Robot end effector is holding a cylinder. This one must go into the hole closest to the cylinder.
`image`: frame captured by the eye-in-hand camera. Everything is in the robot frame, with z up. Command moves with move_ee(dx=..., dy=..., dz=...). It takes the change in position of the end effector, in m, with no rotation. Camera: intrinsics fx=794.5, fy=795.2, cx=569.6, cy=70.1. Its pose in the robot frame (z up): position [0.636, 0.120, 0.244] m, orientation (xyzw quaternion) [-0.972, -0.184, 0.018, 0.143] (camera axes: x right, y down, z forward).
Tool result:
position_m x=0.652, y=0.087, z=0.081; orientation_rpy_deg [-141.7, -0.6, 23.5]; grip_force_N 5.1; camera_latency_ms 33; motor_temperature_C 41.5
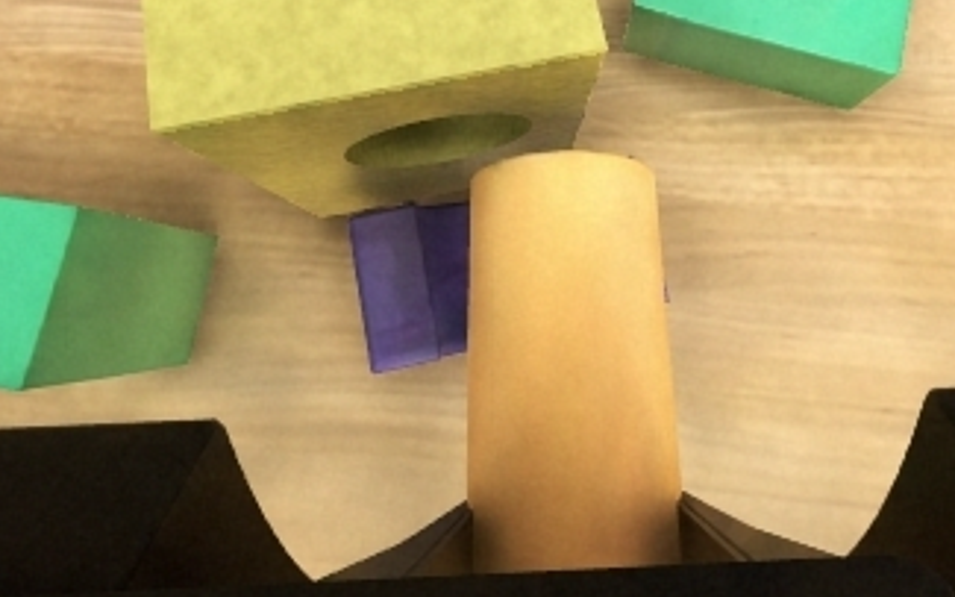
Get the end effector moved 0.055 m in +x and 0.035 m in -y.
move_ee(dx=0.055, dy=-0.035, dz=0.000)
